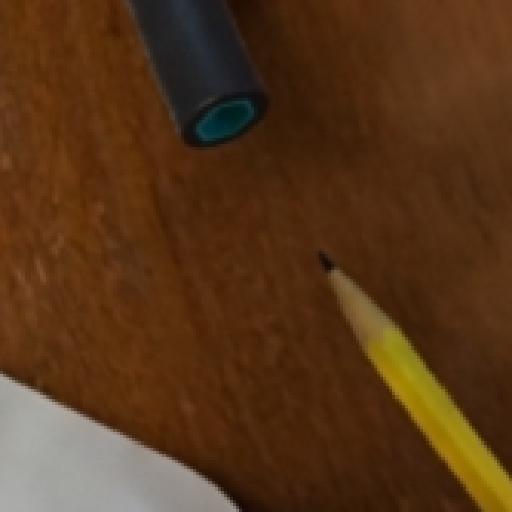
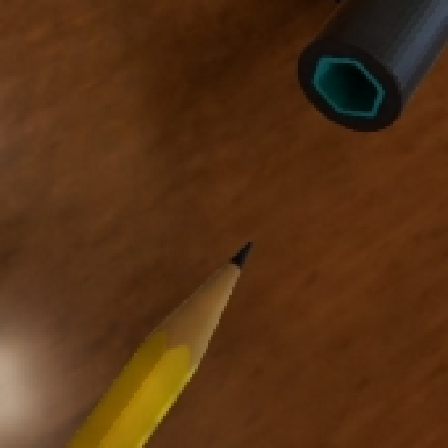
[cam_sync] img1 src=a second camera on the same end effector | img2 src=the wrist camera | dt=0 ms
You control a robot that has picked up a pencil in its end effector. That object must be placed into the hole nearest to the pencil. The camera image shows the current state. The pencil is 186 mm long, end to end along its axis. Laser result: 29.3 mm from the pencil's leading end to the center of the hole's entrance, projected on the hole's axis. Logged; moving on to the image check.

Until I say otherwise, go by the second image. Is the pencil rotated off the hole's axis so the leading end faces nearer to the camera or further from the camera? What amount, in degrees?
10° nearer
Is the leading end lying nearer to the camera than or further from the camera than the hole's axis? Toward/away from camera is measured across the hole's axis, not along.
further
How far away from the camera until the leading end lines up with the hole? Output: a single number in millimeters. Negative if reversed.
-4.8
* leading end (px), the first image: (318,250)
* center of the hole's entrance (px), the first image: (225,120)
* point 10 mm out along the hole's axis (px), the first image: (246,166)
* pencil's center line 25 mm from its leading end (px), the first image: (402,370)
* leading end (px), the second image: (251,242)
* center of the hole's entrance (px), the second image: (347,87)
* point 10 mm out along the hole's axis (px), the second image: (317,128)
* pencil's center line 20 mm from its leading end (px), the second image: (166,360)
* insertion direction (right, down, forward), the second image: [0.53, -0.55, 0.64]
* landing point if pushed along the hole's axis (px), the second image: (345,111)
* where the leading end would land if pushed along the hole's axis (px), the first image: (252,111)
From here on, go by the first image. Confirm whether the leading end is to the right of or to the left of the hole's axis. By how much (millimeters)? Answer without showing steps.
4.9 mm right
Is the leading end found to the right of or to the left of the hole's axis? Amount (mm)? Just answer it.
4.9 mm right
